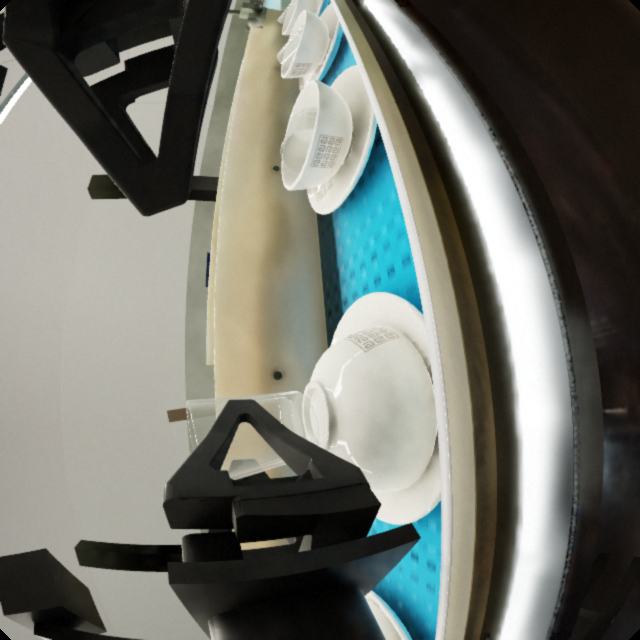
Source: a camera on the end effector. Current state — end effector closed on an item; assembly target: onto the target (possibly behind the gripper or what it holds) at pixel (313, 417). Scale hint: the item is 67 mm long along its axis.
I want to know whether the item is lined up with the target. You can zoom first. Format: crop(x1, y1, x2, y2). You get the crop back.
crop(130, 280, 380, 530)
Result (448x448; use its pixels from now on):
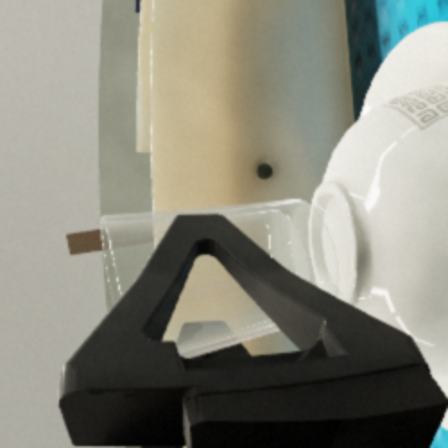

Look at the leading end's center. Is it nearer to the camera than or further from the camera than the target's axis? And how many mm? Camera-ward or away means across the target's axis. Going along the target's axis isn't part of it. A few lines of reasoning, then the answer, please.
Leading end at (312, 256), target at (329, 246)
Gap along the axis ≈ 6.9 mm
Pushed straight on, it lands at (332, 254)
Its miss has a component of 1.9 px nearer to the camera
Scale that way ≈ 0.99 px/mm
Offset = 1.9 / 0.99 = 1.9 mm
Answer: 1.9 mm nearer

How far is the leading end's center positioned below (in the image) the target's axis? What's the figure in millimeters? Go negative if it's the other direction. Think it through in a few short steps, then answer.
Leading end at (312, 256), target at (329, 246)
Gap along the axis ≈ 6.9 mm
Pushed straight on, it lands at (332, 254)
Its miss has a component of 7.7 px toward the bottom of the picture
Scale that way ≈ 2.87 px/mm
Offset = 7.7 / 2.87 = 2.7 mm
Answer: 2.7

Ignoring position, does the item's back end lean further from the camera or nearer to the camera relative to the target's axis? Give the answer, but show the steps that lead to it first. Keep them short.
If it were straight, the item would be seen about 72° from end-on
It's seen about 66° from end-on
Its back end leans 72 - 66 = 6° nearer to the camera, so its leading end points further from the camera
Answer: Nearer

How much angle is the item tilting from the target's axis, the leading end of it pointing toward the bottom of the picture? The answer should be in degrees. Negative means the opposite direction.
-7

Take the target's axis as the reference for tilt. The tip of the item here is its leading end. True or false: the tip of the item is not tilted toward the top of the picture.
False

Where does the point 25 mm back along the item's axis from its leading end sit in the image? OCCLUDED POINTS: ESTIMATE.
(243, 271)

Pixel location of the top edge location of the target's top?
(322, 181)

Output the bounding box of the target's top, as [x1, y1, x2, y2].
[308, 182, 355, 310]

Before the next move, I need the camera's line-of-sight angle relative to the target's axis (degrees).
70

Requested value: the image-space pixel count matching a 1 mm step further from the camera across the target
1.0

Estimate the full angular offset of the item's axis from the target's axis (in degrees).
9
